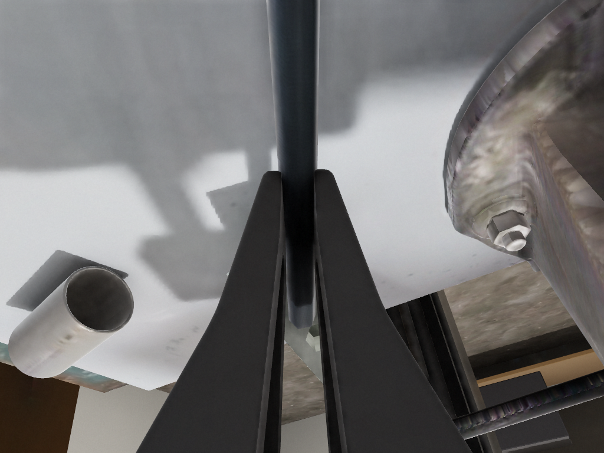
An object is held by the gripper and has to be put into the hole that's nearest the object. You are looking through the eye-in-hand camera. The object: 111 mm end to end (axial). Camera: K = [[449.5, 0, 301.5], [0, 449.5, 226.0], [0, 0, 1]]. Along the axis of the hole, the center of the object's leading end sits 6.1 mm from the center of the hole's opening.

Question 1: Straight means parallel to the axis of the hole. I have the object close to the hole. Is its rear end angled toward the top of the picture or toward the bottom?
Top
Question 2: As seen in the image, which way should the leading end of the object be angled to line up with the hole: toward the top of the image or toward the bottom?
top
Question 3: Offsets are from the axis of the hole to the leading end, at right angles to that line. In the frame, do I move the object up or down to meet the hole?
down
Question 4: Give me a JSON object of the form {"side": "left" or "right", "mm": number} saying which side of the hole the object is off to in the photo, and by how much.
{"side": "left", "mm": 5.3}
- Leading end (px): (302, 317)
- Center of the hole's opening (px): (320, 337)
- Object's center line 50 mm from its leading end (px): (298, 186)
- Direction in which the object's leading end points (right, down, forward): [0.02, 0.67, 0.74]
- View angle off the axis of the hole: 8.7°
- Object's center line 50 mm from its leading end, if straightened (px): (301, 349)
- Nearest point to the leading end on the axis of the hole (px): (321, 340)
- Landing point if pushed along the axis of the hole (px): (302, 315)
